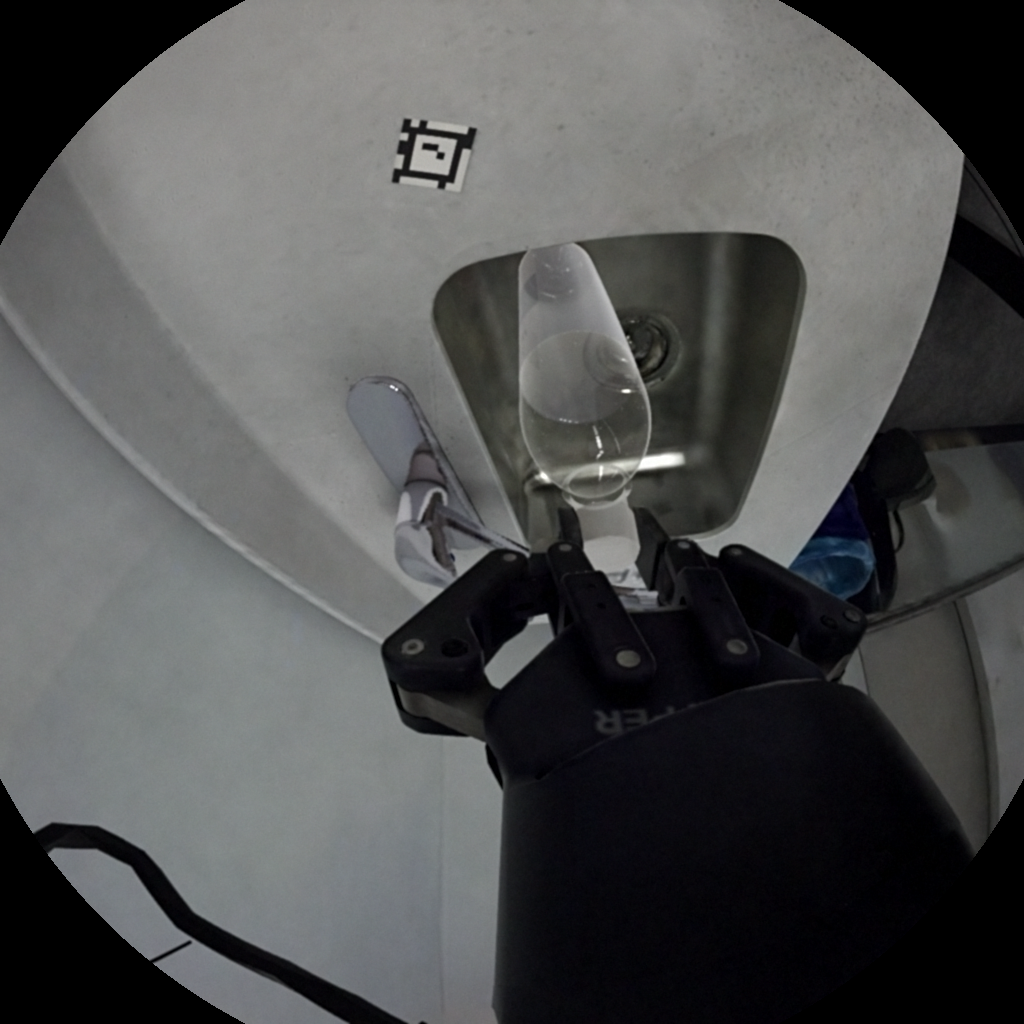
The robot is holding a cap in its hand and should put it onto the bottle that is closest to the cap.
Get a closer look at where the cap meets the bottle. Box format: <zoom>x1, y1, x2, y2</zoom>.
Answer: <zoom>520, 410, 680, 570</zoom>
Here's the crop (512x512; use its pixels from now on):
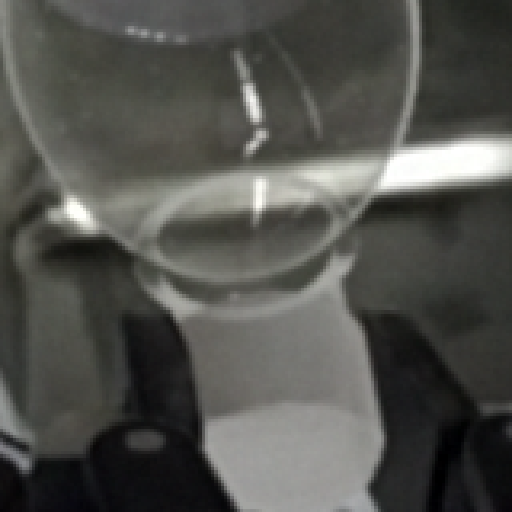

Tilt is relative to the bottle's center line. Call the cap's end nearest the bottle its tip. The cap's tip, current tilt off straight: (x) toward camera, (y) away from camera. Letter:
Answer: y

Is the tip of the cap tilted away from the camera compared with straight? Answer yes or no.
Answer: yes

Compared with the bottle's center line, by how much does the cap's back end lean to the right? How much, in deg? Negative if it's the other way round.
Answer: 0
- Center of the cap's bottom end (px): (260, 360)
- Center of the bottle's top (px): (247, 257)
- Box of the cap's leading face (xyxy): [154, 291, 366, 420]
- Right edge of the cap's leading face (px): (366, 345)
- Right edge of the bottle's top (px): (359, 241)
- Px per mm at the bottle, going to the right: 6.8
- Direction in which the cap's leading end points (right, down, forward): [0.02, -0.79, 0.62]
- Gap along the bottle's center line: 17.7 mm
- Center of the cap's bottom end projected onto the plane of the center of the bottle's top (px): (246, 257)
